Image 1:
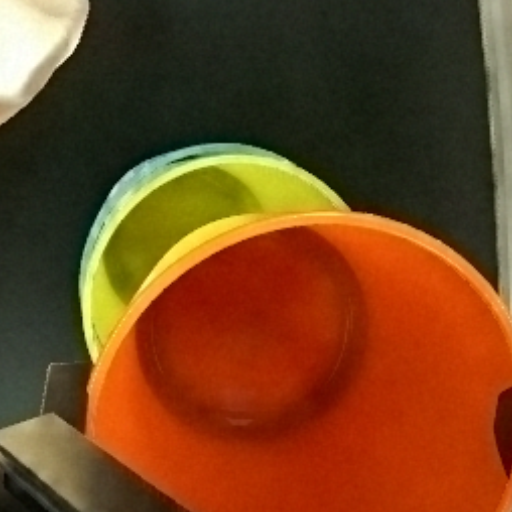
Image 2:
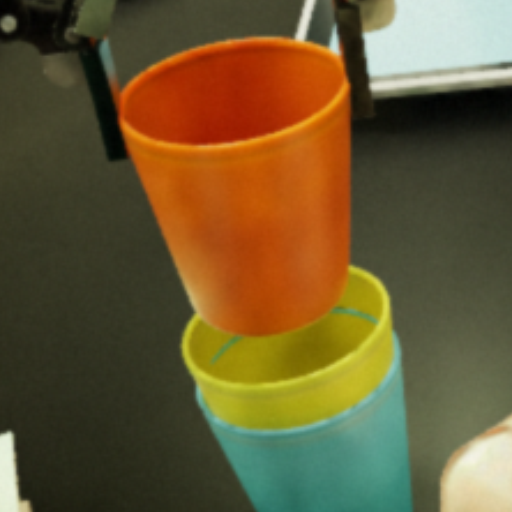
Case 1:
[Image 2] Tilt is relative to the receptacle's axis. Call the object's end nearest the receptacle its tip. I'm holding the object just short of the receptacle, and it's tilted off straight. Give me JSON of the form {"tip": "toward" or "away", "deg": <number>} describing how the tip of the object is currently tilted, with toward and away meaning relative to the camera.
{"tip": "away", "deg": 3}
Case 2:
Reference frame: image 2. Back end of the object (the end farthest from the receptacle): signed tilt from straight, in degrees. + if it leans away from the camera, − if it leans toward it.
-3°
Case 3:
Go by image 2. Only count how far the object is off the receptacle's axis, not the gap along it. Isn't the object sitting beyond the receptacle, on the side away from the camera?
Yes
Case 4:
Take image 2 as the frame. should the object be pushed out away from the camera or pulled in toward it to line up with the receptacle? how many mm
pulled in toward the camera, 3.0 mm
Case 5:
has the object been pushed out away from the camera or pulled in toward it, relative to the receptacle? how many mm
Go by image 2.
pushed out away from the camera, 3.0 mm
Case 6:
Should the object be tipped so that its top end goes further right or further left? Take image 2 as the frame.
left
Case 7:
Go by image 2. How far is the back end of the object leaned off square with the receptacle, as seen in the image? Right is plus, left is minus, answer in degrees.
5°
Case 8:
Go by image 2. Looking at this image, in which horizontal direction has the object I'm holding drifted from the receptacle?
To the left.
